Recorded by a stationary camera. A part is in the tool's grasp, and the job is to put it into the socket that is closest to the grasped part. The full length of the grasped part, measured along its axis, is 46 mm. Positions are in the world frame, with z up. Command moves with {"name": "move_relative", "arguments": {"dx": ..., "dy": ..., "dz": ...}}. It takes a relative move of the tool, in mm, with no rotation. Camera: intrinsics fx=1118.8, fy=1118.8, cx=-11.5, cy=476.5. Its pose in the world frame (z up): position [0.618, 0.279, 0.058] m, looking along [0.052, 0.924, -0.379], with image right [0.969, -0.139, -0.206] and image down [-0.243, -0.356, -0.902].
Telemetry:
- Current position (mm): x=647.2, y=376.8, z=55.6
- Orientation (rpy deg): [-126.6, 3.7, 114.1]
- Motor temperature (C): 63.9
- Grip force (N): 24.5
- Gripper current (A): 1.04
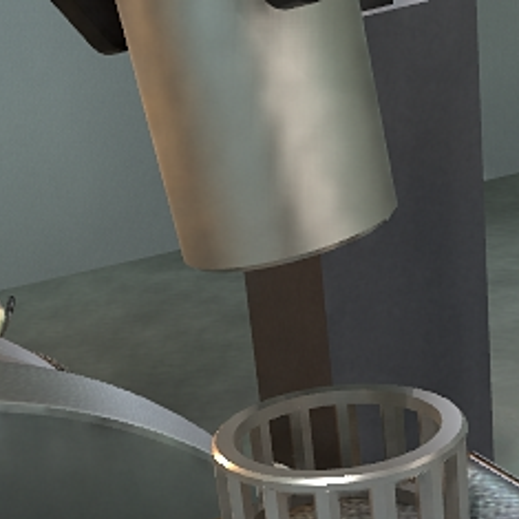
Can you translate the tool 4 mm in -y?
{"name": "move_relative", "arguments": {"dx": 0.0, "dy": -4.0, "dz": 0.0}}
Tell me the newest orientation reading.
[-126.6, 3.7, 114.1]
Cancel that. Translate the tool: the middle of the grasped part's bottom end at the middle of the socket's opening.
{"name": "move_relative", "arguments": {"dx": 2.6, "dy": -0.1, "dz": -20.3}}
